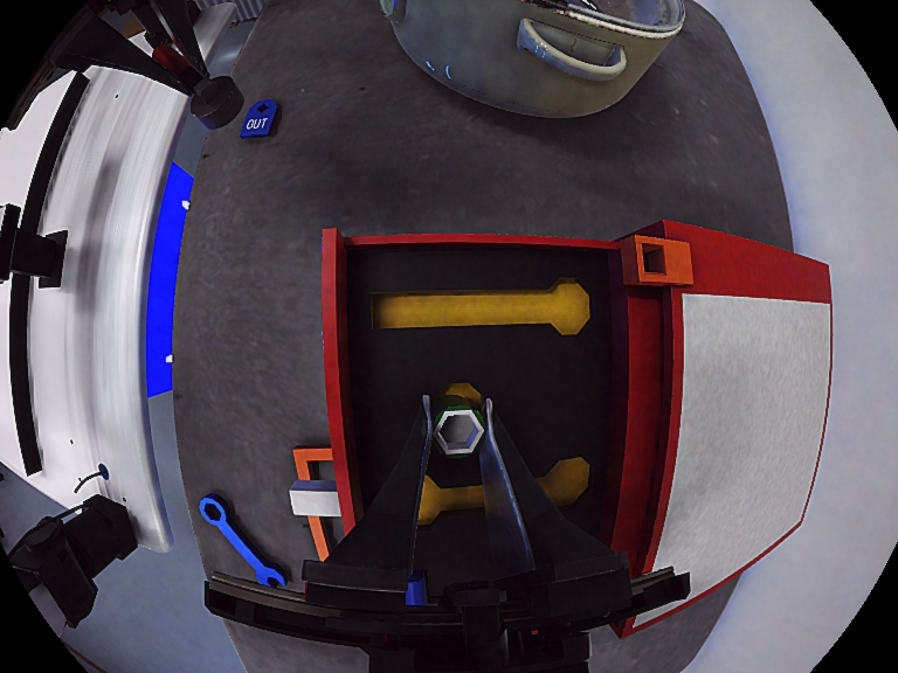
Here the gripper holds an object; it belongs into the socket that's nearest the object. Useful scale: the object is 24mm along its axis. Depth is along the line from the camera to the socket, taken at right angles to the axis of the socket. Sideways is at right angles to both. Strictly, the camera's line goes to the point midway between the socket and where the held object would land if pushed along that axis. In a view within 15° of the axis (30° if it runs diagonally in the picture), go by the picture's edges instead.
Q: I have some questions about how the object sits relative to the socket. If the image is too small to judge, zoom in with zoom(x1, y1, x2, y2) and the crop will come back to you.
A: zoom(390, 370, 510, 490)
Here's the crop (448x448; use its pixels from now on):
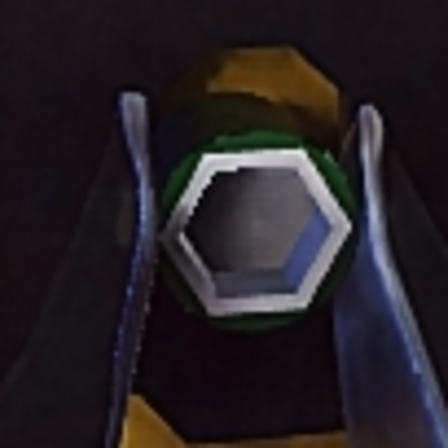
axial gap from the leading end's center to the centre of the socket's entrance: 0.7 mm
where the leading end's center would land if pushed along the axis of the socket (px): x=226, y=177
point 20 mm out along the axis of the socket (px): x=278, y=187

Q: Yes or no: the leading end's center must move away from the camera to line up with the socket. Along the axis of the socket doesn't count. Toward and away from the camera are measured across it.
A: no

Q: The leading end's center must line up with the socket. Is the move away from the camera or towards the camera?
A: towards
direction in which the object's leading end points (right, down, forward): [-0.12, 0.00, 0.99]
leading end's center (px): x=227, y=179
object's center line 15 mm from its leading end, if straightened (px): x=244, y=213
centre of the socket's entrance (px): x=251, y=145
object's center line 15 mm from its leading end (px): x=244, y=211
